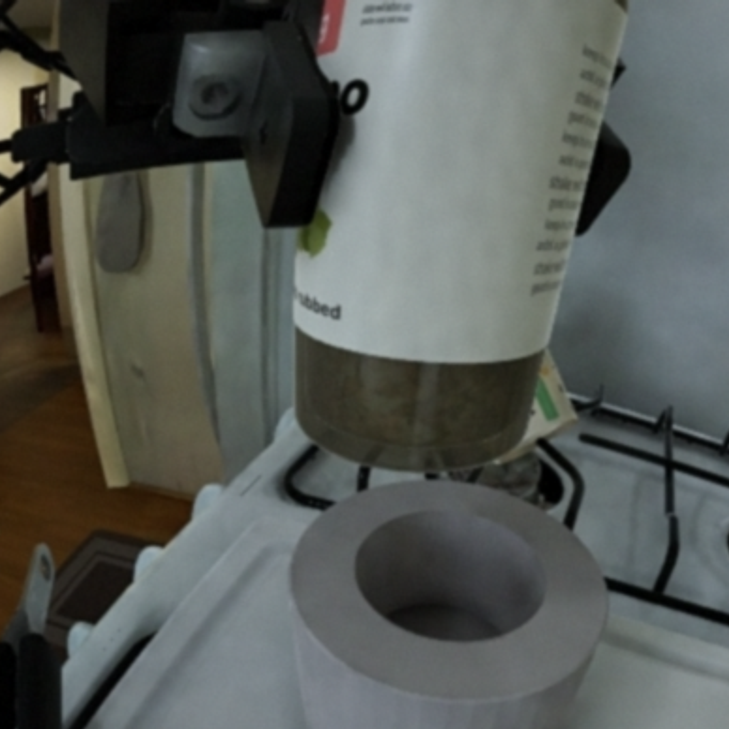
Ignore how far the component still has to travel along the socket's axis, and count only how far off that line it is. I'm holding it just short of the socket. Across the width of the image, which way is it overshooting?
To the left.
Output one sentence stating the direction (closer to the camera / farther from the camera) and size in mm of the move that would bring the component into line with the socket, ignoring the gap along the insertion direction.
Move it 8.0 mm farther from the camera.
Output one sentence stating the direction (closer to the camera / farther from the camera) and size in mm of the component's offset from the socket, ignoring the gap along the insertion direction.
The component is 8.0 mm closer to the camera.
